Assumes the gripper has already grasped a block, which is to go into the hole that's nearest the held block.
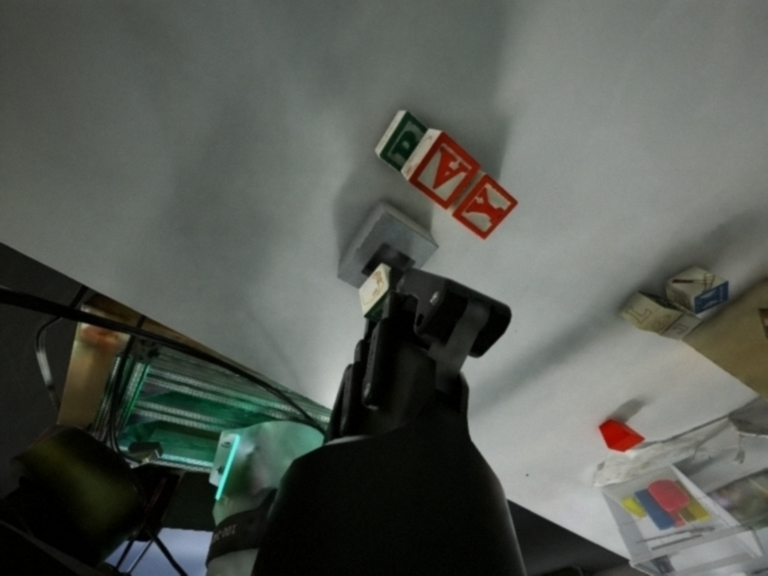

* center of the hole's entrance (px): (388, 267)
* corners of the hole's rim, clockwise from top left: (383, 241), (416, 261), (393, 290), (360, 272)
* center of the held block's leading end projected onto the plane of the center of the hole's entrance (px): (383, 277)
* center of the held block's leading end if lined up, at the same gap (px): (389, 273)
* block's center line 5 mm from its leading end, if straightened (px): (385, 287)
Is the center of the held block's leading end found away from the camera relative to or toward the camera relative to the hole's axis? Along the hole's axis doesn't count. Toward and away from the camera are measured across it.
away
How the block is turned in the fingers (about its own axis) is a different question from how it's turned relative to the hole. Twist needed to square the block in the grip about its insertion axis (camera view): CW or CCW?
CCW
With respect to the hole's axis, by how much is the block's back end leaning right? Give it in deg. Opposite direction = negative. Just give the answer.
+5
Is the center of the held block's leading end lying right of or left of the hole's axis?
left
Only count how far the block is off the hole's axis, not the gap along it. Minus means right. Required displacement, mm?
-5.5 mm
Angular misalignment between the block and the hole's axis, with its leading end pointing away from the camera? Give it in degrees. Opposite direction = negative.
-6
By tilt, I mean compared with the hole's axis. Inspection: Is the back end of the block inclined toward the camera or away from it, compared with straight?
The back end is inclined 6° away from the camera.
